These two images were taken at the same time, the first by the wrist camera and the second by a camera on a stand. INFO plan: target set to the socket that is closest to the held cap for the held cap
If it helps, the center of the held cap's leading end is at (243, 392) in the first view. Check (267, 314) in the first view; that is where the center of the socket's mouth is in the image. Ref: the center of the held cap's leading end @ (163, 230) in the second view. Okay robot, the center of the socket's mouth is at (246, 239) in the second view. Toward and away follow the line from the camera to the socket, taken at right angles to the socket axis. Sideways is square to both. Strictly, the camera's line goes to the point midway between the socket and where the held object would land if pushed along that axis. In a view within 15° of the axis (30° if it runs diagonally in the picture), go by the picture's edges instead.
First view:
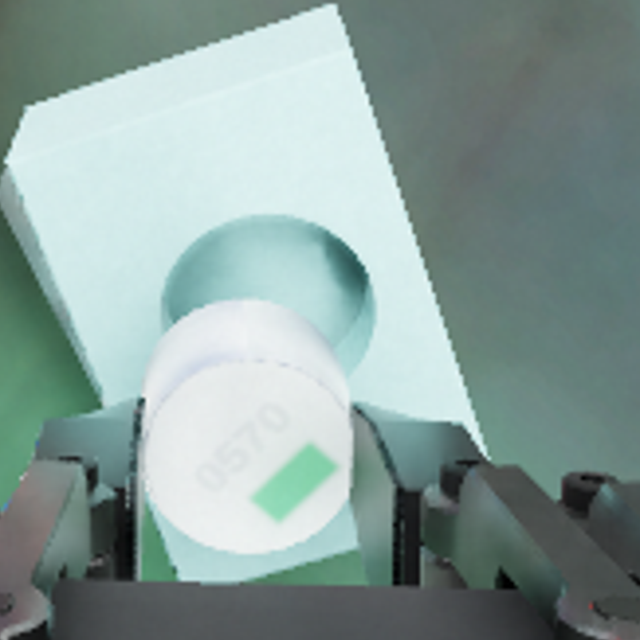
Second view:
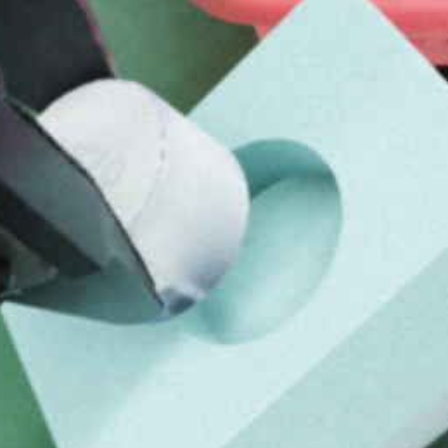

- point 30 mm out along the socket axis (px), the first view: (276, 404)
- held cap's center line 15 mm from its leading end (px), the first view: (246, 436)
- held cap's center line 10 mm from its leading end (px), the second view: (125, 204)
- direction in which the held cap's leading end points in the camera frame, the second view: [0.56, 0.36, 0.75]
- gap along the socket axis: 6.9 mm
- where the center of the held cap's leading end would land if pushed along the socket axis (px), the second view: (190, 246)
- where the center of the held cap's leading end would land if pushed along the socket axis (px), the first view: (242, 372)

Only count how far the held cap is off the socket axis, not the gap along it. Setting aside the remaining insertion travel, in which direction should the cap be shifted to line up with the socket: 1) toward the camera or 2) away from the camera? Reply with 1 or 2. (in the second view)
1

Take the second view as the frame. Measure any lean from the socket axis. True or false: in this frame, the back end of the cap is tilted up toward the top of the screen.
True

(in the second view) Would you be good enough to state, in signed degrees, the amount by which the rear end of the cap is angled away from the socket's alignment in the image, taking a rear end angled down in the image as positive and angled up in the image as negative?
-2°

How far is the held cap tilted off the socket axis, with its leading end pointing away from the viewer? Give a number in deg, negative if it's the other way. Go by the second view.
2

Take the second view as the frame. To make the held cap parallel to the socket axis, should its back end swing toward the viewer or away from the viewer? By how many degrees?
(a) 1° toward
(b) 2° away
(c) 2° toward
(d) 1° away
b
